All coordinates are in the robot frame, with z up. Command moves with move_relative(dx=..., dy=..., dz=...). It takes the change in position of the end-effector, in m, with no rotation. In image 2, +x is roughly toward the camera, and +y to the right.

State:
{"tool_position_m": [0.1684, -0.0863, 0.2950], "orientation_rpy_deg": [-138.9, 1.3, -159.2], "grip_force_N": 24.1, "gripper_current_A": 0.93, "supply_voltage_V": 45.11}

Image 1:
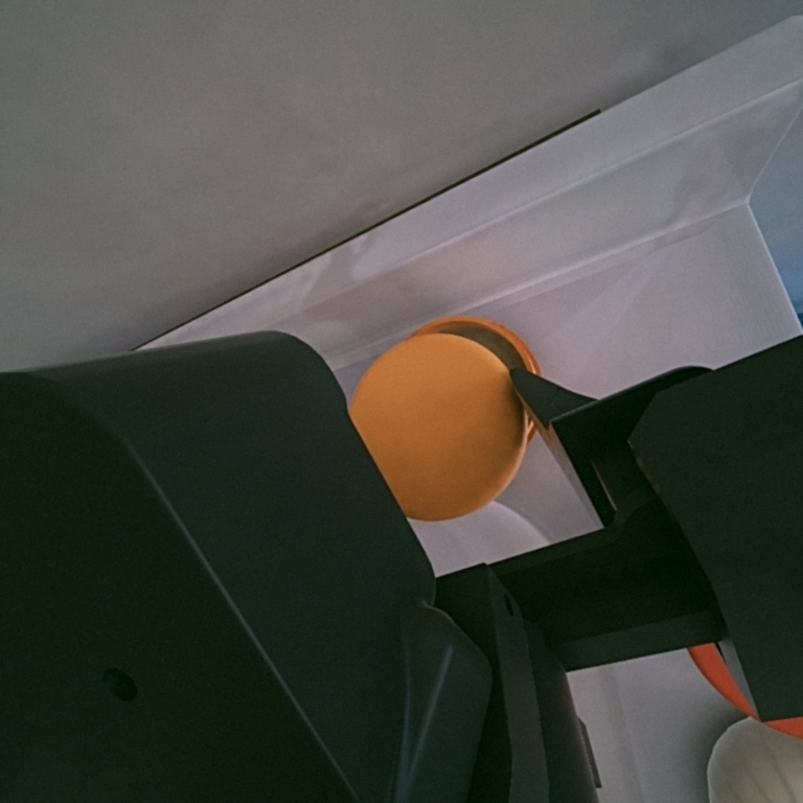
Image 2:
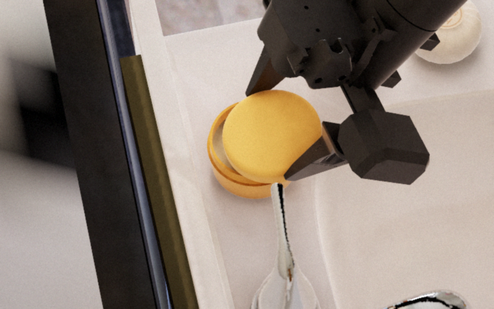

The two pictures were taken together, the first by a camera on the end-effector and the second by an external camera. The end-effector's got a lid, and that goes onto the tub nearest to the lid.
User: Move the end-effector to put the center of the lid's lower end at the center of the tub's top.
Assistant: move_relative(dx=-0.0059, dy=-0.0137, dz=-0.0071)
